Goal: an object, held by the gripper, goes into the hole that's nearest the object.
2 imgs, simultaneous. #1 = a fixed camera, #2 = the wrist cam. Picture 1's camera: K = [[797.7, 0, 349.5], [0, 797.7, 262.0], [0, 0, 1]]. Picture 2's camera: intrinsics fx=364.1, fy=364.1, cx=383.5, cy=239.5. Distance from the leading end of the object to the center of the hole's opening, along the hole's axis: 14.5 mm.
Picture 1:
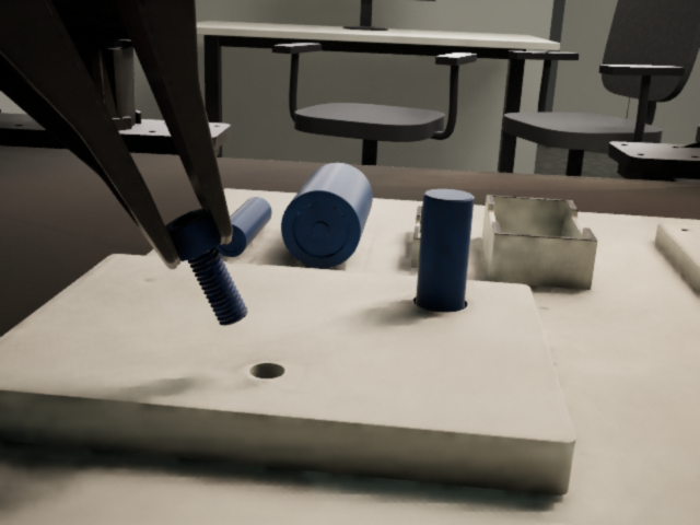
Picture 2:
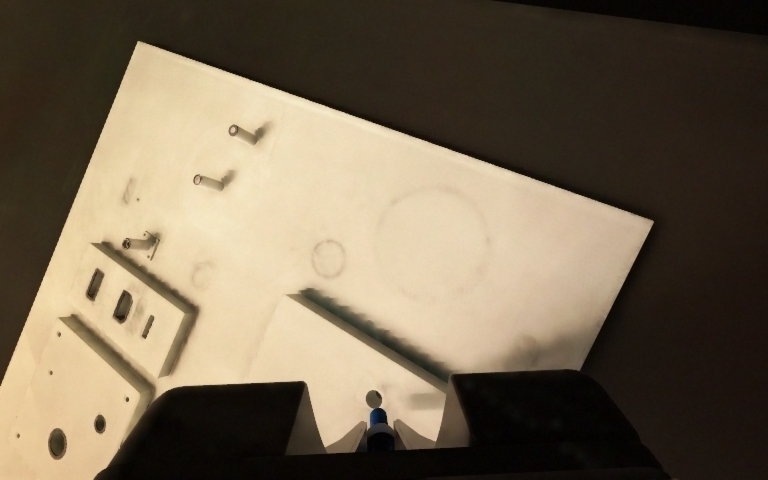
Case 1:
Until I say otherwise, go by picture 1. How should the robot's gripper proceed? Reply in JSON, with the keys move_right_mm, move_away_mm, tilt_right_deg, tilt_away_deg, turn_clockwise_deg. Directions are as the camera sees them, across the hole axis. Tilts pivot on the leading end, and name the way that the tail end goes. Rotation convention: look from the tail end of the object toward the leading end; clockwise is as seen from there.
{"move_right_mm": 8.2, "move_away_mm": -0.3, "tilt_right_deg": 24, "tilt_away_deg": 1, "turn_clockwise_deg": 0}
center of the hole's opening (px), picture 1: (267, 370)
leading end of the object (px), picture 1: (234, 317)
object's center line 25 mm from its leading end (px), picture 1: (190, 230)
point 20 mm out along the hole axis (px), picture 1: (267, 297)
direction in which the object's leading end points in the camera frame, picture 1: [0.37, 0.86, 0.36]
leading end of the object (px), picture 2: (378, 415)
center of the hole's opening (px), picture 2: (373, 399)
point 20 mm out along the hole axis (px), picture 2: (357, 413)
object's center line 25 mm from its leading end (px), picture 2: (380, 444)
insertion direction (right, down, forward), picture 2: [0.35, 0.10, 0.93]
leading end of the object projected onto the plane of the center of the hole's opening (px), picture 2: (388, 405)
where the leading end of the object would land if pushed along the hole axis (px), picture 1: (234, 370)
